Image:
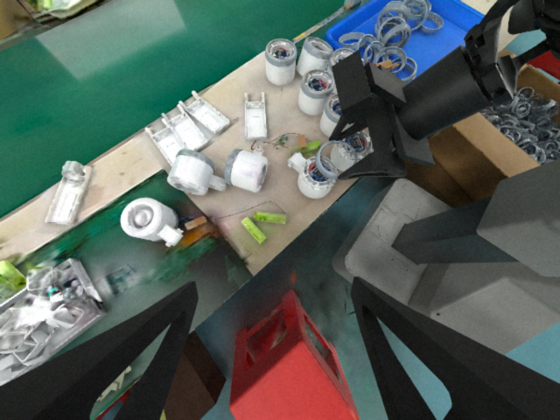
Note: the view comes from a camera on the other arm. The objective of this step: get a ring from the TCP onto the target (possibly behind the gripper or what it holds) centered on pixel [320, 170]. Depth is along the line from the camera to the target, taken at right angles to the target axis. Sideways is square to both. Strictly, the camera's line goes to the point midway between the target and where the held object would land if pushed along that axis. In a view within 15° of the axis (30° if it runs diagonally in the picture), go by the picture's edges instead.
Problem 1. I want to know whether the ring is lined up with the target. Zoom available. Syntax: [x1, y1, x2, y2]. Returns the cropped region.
[290, 90, 410, 210]
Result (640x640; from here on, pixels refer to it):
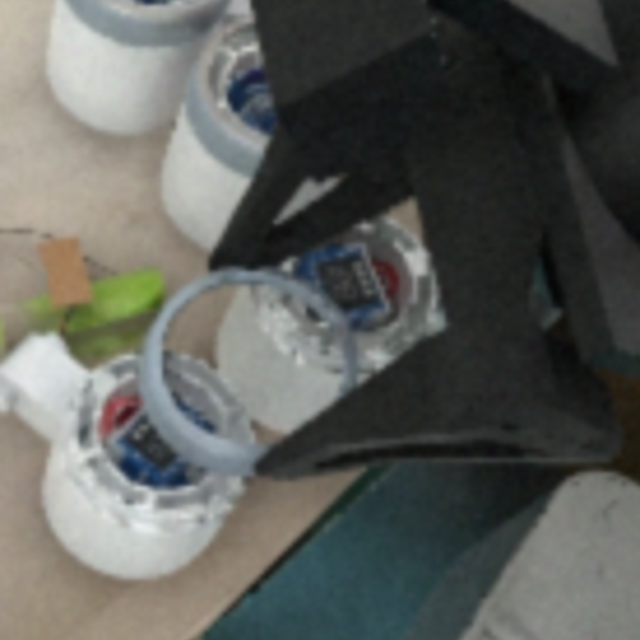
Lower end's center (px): [244, 376]
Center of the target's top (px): [162, 429]
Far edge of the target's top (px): [199, 358]

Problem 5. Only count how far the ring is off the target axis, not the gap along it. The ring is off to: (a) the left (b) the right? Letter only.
b

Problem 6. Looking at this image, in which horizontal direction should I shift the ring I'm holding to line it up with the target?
To the left.

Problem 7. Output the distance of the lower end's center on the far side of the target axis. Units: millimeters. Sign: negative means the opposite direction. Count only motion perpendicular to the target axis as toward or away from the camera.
22.5
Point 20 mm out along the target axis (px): [179, 393]

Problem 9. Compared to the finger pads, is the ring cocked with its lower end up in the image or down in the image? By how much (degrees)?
Can't tell exactly from this view: somewhere between 17° up and 12° down. I'd look again from closer, or from another side.
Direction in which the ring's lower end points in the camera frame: [0.08, 0.19, 0.98]
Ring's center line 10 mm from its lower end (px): [252, 360]
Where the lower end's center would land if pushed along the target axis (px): [237, 388]

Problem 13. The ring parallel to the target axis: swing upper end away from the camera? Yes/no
Yes

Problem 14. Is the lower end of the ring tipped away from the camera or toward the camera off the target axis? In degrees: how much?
7° away
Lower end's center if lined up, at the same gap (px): [168, 417]
